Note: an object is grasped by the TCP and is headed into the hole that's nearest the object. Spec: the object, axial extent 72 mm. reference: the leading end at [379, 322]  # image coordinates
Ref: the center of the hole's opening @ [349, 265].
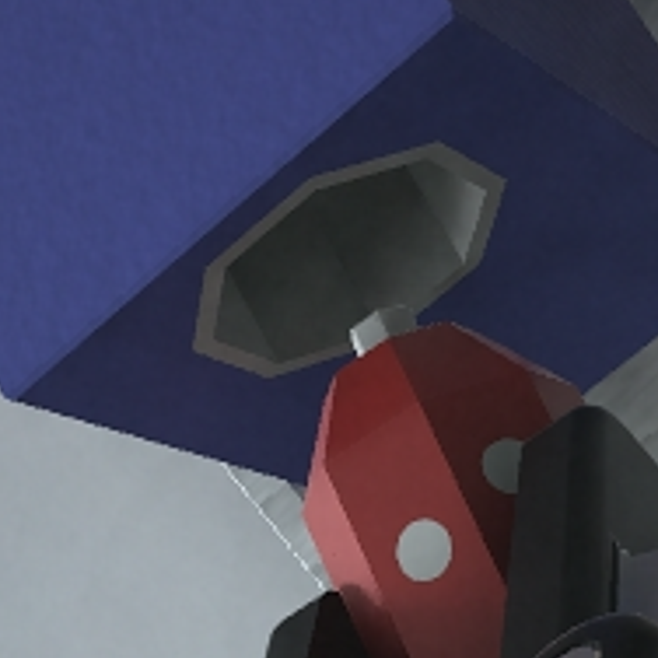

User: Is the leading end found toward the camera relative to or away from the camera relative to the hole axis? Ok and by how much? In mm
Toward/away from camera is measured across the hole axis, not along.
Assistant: away, 2.8 mm

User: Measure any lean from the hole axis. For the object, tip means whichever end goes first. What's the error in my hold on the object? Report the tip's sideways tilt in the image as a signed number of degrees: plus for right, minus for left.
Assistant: 4°

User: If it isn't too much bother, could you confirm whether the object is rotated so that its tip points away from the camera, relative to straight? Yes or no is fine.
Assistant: No

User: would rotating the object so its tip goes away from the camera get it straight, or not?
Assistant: yes

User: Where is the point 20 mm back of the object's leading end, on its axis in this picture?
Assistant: [481, 539]

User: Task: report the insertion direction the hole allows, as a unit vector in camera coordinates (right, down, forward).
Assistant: [-0.45, -0.80, 0.40]

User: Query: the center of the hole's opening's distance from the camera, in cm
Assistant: 18.8 cm

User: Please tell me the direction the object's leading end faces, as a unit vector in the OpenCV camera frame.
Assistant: [-0.40, -0.86, 0.31]

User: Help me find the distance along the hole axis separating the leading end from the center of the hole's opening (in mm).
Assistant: 4.2 mm

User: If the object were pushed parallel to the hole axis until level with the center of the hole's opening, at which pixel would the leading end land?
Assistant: [356, 282]

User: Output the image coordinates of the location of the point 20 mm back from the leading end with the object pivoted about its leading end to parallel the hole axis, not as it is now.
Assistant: [494, 523]

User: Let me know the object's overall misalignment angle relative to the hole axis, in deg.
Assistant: 7 degrees
